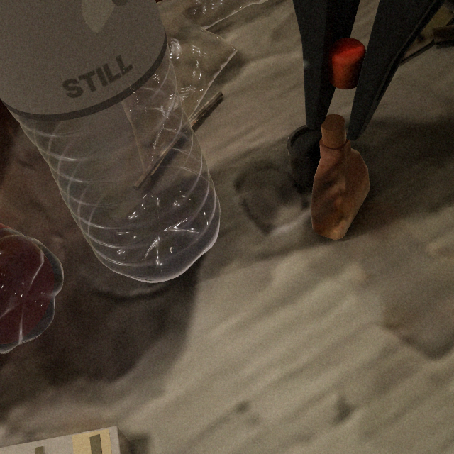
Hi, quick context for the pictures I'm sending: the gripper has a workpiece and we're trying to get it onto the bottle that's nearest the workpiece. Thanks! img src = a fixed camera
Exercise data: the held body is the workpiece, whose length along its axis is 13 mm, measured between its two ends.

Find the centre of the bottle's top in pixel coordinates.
[332, 122]
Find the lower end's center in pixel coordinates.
[346, 77]
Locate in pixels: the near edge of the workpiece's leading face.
[347, 91]
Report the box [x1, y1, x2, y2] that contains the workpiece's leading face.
[327, 63, 364, 91]
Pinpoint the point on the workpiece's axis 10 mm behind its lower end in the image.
[347, 56]
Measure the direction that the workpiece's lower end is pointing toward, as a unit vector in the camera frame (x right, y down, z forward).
[0.11, 0.50, 0.86]
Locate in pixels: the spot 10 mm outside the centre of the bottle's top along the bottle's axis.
[330, 102]
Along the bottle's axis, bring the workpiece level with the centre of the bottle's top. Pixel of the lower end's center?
[350, 135]
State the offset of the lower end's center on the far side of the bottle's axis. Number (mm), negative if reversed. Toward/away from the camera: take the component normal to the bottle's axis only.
-8
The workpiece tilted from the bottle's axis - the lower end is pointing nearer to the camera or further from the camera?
further
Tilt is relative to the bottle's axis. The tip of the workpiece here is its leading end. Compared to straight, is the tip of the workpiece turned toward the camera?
No
